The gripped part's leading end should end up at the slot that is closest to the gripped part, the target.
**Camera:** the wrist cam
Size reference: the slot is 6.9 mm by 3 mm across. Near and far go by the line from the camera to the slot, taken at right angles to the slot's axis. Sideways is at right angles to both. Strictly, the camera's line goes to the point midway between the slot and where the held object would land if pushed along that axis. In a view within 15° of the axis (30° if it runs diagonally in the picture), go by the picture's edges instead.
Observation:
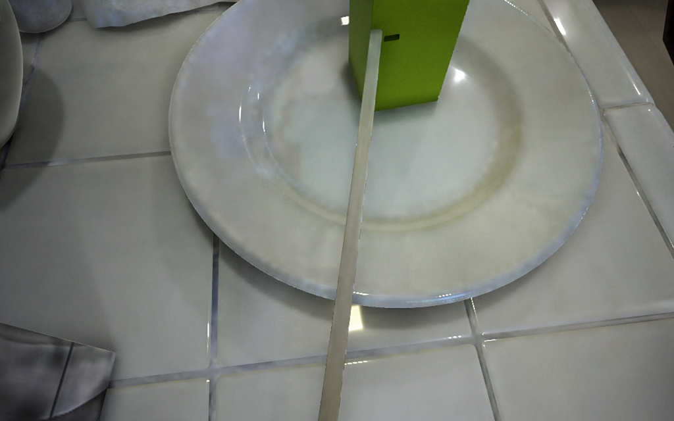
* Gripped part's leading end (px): (376, 30)
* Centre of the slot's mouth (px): (391, 37)
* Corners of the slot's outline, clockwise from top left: (384, 36), (400, 33), (399, 39), (383, 42)
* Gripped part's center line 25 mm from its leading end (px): (370, 74)
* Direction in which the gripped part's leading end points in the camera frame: [0.13, -0.89, 0.44]
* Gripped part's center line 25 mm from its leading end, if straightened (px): (392, 74)
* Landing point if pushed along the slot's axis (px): (375, 28)
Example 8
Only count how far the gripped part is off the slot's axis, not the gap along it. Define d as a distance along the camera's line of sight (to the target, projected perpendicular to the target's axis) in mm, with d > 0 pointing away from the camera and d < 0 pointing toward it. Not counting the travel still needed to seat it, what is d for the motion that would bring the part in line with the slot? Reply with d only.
8.4
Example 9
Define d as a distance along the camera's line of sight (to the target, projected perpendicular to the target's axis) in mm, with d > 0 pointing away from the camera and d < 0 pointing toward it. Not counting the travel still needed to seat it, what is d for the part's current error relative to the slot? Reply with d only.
-8.4
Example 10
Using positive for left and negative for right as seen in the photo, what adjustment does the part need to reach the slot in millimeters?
-4.7 mm
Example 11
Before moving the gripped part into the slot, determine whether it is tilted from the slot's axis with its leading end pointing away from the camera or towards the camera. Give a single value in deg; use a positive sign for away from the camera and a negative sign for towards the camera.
+8
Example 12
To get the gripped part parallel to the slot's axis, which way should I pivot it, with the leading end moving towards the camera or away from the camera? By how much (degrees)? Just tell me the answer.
8 degrees towards
